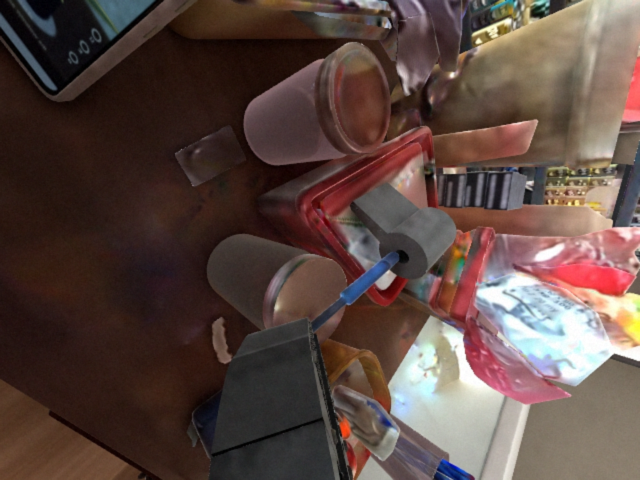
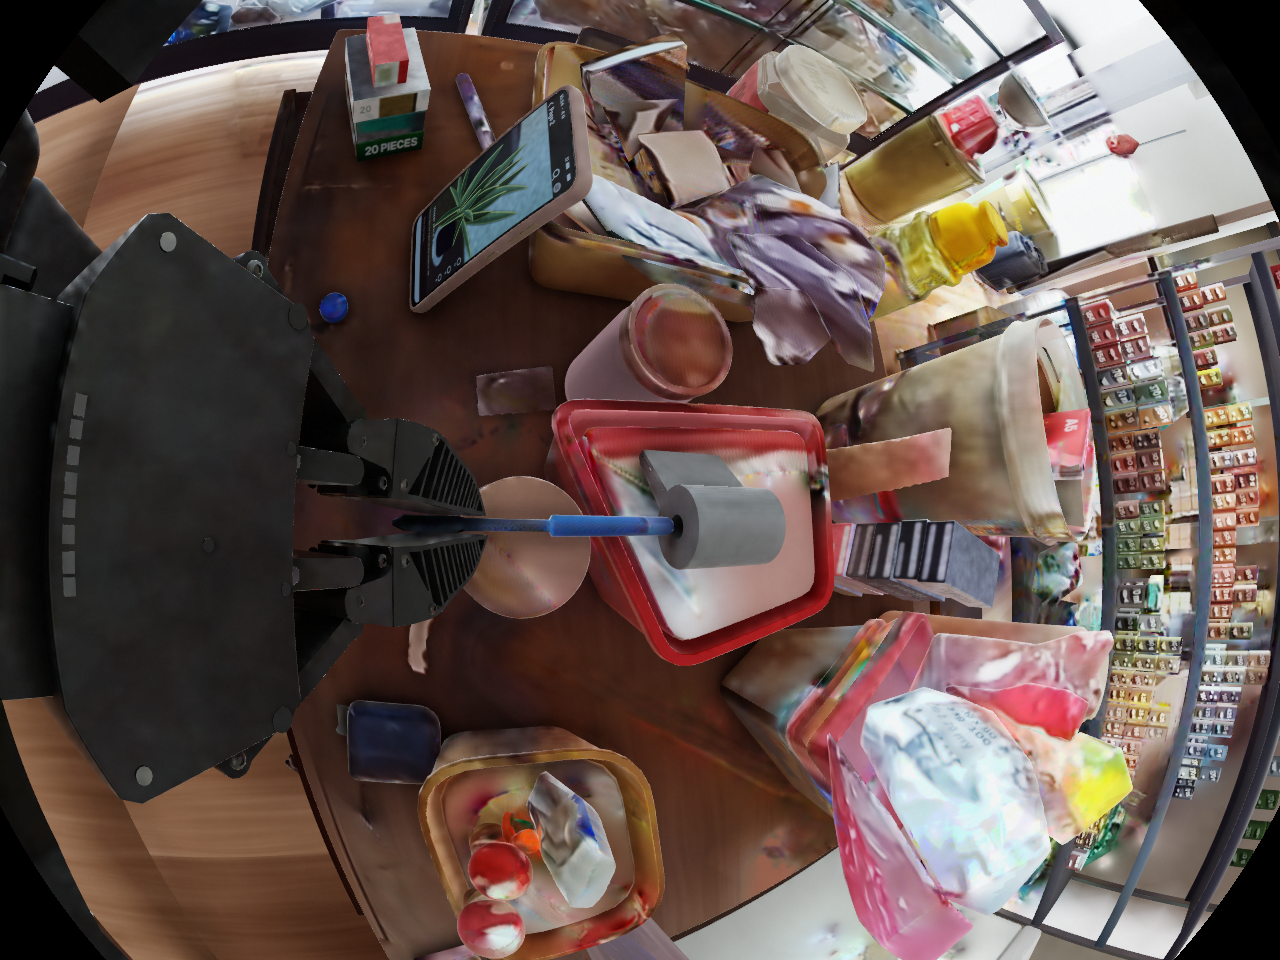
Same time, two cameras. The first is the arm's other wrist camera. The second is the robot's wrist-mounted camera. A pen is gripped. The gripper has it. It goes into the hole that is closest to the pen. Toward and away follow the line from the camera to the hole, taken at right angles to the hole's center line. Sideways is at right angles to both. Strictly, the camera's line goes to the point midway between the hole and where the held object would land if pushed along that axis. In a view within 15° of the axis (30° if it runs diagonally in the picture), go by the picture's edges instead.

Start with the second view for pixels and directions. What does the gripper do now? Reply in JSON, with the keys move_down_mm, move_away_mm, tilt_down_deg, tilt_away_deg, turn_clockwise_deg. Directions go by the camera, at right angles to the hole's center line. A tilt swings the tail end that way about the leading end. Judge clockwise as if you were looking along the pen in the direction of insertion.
{"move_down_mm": 0.5, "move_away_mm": -4.0, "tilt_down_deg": 0, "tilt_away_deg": -1, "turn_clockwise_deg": 0}
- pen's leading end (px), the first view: (395, 255)
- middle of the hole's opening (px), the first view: (401, 256)
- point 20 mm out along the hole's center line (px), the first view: (385, 271)
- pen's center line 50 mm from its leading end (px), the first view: (349, 295)
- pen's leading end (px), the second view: (671, 526)
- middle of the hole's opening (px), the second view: (676, 527)
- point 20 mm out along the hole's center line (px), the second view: (634, 527)
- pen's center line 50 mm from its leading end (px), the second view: (559, 525)
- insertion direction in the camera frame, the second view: [0.90, 0.04, 0.43]
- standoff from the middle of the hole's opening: 0 mm
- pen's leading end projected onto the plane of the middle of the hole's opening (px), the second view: (672, 526)
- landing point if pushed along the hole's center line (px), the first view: (396, 255)

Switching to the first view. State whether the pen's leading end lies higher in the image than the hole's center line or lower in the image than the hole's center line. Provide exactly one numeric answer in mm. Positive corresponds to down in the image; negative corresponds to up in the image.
-3
